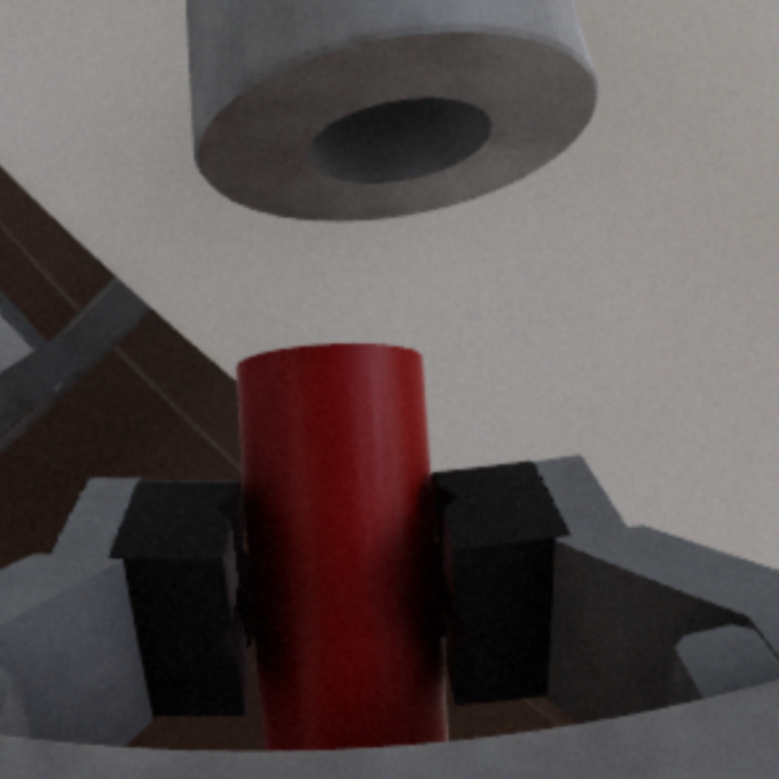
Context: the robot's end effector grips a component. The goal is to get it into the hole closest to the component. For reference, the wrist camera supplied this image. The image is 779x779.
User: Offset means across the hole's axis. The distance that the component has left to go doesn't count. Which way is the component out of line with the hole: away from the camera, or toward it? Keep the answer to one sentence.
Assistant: It is out of line toward the camera.

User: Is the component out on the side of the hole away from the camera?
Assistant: No

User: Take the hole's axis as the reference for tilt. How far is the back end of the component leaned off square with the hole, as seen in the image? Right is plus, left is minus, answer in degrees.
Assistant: -4°

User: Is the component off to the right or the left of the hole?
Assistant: It's off to the left.
